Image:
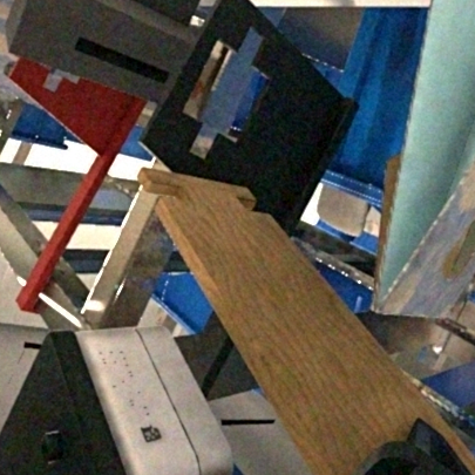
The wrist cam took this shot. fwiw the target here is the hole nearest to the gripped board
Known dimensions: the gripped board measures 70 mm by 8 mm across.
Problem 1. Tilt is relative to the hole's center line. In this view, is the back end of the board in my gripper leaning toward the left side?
No

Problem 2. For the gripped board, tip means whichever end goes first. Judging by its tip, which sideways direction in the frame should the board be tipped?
Right

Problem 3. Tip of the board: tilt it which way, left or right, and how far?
7° to the right

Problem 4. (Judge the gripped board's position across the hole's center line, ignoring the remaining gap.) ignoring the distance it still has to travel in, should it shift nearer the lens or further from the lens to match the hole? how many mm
further from the lens, 4.4 mm

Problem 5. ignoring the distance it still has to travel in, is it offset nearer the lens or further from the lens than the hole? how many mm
nearer the lens, 4.4 mm

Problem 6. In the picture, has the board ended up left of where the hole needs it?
No
